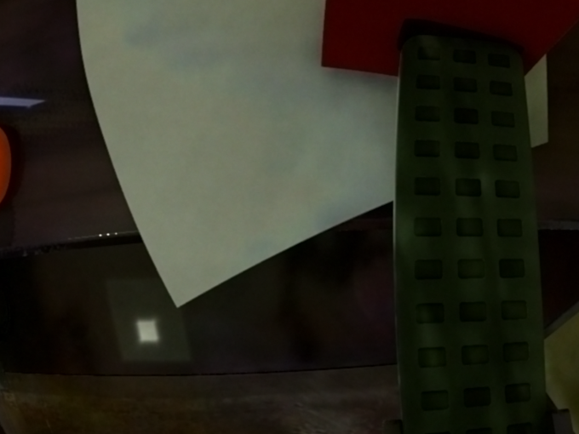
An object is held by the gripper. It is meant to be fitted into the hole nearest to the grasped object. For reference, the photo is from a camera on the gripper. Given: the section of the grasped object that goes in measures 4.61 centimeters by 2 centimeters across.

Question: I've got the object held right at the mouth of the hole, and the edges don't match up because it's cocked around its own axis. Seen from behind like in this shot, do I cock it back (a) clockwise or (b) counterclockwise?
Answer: a
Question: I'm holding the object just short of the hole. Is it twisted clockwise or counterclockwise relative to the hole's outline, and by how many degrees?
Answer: Counterclockwise, 7 degrees.
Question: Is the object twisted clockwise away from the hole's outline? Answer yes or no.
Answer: No
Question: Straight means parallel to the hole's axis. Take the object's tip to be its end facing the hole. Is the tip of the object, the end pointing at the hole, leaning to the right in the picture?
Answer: No
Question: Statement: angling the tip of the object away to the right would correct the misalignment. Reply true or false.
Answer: true
